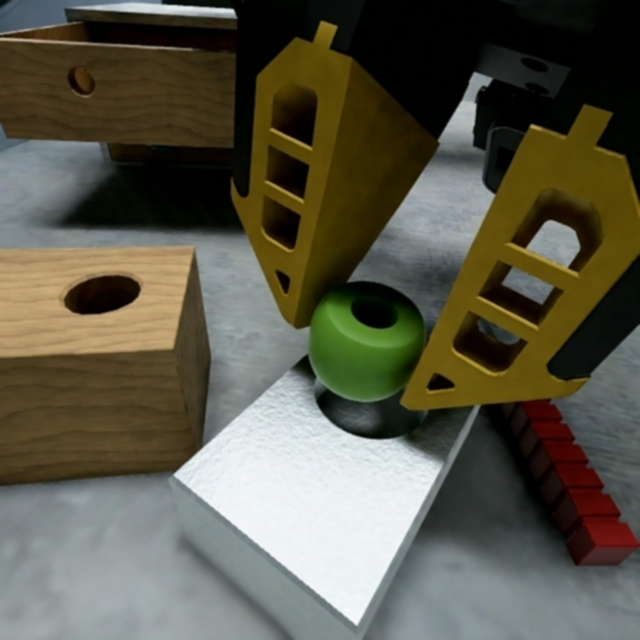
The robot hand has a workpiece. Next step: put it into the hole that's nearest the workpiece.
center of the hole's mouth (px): (371, 391)
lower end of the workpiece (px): (356, 365)
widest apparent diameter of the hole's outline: 116 px
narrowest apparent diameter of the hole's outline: 85 px
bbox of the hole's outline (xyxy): [314, 352, 428, 439]
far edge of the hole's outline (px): (376, 353)
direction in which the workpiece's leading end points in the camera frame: [-0.15, 0.72, 0.67]
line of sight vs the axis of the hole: 43 degrees
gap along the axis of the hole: 0.69 cm
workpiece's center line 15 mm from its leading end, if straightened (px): (363, 321)
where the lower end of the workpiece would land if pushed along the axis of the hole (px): (354, 383)
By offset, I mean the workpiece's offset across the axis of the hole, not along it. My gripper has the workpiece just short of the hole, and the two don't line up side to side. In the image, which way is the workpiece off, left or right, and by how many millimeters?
Left, 5.0 mm
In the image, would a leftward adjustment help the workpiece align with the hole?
No
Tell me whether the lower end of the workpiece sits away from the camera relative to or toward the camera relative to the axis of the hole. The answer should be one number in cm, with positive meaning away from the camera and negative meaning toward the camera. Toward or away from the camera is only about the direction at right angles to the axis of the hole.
0.17
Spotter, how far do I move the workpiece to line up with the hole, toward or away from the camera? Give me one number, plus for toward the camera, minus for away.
+1.7 mm
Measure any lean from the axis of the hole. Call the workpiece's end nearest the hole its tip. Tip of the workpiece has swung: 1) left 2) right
1
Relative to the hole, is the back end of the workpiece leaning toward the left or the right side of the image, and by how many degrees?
Toward the right side, 7 degrees
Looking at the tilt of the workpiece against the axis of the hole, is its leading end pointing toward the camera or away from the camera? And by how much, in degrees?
away, 4 degrees
